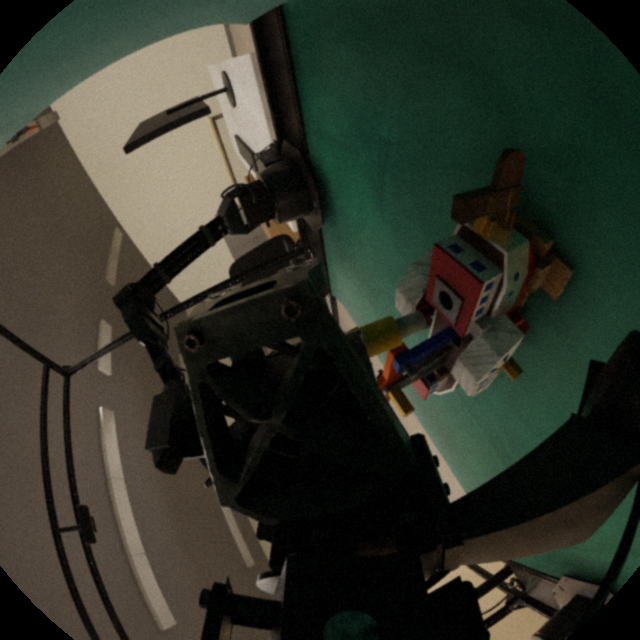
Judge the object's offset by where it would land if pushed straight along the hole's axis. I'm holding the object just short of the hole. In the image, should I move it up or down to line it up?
up

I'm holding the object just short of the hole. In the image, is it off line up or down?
down

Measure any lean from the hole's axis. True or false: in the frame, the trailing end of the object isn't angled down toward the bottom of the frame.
True

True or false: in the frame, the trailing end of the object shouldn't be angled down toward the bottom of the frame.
False

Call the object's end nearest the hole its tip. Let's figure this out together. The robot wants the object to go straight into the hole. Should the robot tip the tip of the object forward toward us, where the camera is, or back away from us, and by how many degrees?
Back away from us, 8 degrees.

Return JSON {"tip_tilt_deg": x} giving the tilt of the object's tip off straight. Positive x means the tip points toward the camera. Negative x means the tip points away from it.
{"tip_tilt_deg": 8}

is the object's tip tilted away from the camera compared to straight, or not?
no

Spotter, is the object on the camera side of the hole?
No

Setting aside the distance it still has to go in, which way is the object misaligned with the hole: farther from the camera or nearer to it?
Farther
